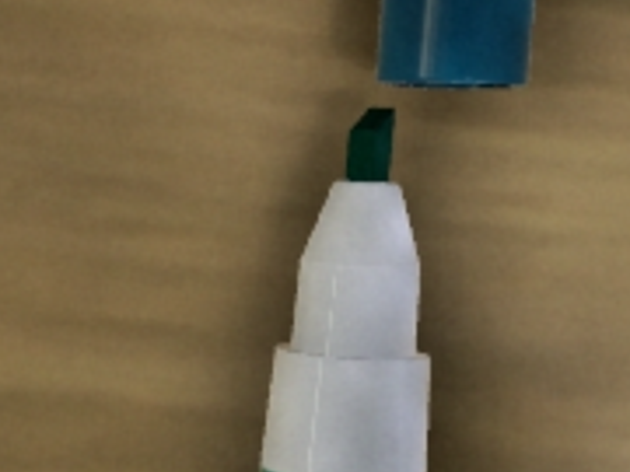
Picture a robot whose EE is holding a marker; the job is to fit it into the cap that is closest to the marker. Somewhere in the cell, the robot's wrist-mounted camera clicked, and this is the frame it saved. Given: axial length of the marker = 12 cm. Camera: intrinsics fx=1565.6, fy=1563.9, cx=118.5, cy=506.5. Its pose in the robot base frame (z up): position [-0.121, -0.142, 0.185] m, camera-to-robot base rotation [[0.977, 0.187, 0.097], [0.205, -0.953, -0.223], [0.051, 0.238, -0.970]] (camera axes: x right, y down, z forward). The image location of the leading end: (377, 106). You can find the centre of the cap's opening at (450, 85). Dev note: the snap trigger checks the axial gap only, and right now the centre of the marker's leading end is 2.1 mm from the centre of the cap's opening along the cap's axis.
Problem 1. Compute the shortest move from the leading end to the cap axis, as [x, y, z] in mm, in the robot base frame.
[6.3, 1.1, 3.3]

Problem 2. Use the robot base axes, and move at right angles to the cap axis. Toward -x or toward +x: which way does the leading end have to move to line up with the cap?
+x

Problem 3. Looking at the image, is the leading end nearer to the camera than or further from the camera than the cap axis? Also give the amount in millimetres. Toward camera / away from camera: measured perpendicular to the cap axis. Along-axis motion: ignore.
Unclear from this view: probably between 2.0 mm nearer and 25.0 mm further. A closer look or another angle would help.

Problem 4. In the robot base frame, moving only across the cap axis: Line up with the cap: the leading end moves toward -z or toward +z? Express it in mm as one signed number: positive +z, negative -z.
+3.3

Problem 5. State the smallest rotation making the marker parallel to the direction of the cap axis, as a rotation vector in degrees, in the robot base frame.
[1, 0, 1]

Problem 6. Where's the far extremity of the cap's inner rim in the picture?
(449, 88)

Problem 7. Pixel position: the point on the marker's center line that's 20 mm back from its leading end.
(359, 306)

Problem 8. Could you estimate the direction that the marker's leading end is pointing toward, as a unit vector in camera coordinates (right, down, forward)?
[0.05, -0.98, -0.20]

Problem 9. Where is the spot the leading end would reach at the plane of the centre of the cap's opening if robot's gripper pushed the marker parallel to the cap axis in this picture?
(378, 84)

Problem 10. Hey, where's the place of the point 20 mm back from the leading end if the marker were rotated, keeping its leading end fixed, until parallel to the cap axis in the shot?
(363, 306)
